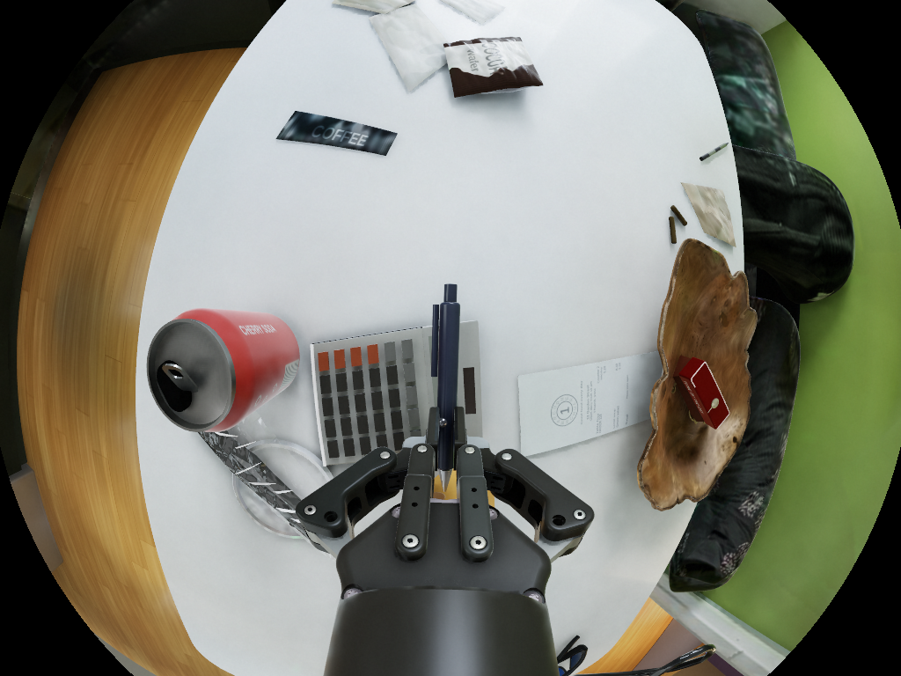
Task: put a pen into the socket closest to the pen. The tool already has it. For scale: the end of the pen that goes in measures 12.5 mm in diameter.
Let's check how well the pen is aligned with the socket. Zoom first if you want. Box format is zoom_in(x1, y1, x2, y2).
zoom_in(400, 430, 500, 530)
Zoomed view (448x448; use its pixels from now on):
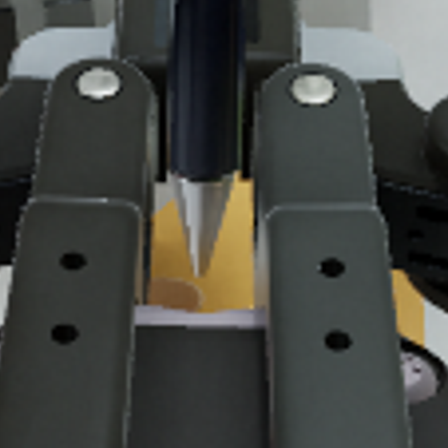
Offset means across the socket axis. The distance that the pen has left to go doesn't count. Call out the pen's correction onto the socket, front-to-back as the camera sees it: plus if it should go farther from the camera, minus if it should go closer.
+3.0 mm
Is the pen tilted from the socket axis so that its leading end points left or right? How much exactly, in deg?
Left, 6.7°
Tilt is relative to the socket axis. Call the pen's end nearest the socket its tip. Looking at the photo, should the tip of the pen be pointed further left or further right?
It should be pointed further right.
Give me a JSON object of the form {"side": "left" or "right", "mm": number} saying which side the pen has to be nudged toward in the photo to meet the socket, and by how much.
{"side": "left", "mm": 7.4}
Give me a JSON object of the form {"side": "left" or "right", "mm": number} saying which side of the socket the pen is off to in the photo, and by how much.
{"side": "right", "mm": 7.4}
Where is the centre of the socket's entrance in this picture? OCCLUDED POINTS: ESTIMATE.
(154, 302)
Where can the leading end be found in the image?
(199, 275)
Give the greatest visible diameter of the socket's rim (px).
93 px
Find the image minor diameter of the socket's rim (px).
47 px
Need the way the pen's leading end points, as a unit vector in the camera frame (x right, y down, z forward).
[-0.03, 1.00, 0.06]
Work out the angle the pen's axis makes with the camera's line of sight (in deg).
58.9°
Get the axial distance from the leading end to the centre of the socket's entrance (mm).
5.9 mm
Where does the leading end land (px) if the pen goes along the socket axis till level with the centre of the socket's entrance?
(203, 306)
